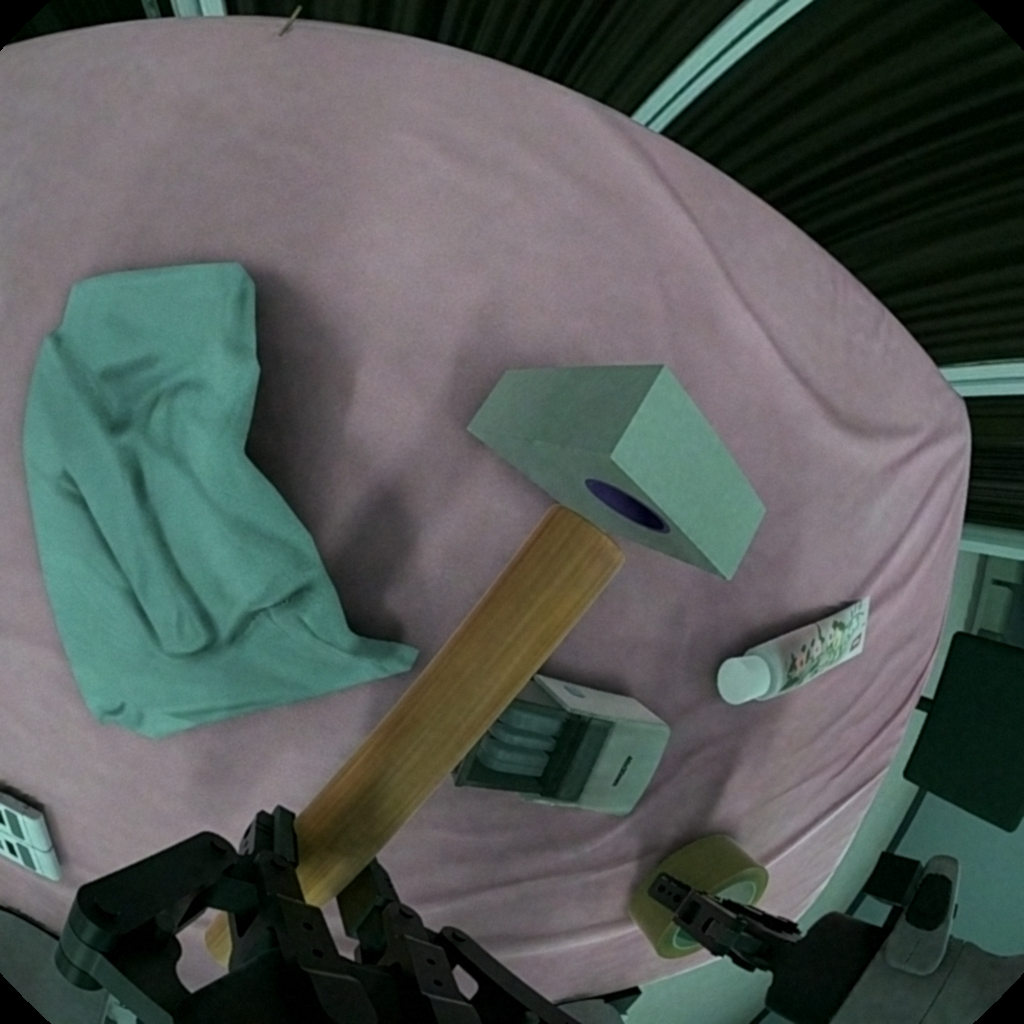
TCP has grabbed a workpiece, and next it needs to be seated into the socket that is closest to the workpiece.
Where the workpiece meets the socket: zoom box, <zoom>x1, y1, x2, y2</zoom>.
<zoom>270, 300, 860, 890</zoom>
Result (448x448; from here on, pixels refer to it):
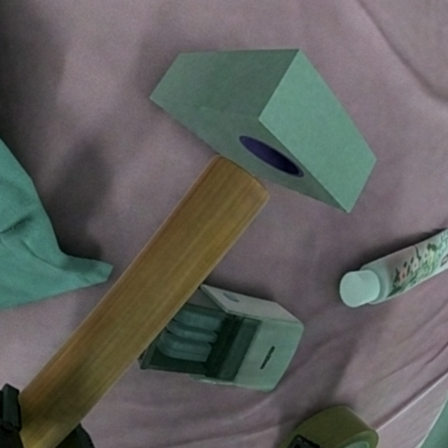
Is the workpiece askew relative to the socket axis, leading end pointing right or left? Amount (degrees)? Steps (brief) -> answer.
Leading end at (243, 174)
50 mm back along its center line: (163, 275)
If it were straight, that would be at (174, 283)
The difference has a component of 12.7 px left
At about 2.58 px/mm, that's 12.7 / 2.58 = 4.9 mm
Its rear end leans asin(4.9 / 50) = 6° that way, so its leading end points right
Answer: Right, 6°
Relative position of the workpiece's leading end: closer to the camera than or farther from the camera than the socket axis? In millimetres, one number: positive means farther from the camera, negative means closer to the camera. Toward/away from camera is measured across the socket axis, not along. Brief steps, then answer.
Leading end at (243, 174), socket at (271, 157)
Gap along the axis ≈ 14.7 mm
Pushed straight in, it lands at (263, 142)
Its miss has a component of 7.9 px closer to the camera
Scale that way ≈ 0.56 px/mm
Offset = 7.9 / 0.56 = 14.1 mm
Answer: -14.1
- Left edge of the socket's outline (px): (243, 140)
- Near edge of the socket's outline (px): (275, 150)
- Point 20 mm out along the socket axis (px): (247, 196)
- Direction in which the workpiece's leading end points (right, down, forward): [0.62, -0.78, 0.07]
